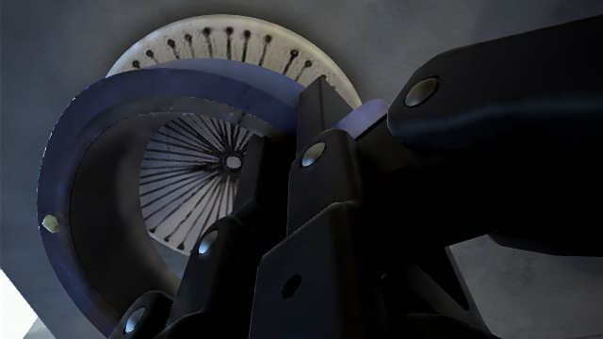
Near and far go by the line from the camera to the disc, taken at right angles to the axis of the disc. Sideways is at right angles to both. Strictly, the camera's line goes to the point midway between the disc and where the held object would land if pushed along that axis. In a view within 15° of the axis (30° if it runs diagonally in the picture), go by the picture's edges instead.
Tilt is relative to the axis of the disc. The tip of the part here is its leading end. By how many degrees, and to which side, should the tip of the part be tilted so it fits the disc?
12° to the left
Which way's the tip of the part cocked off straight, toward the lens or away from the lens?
Away
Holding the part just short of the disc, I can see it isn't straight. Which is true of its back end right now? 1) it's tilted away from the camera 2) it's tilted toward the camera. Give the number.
2
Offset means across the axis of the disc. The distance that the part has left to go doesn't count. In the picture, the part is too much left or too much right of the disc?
Too much right
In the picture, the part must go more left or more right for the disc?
More left
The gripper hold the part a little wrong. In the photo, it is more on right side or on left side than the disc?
Right side
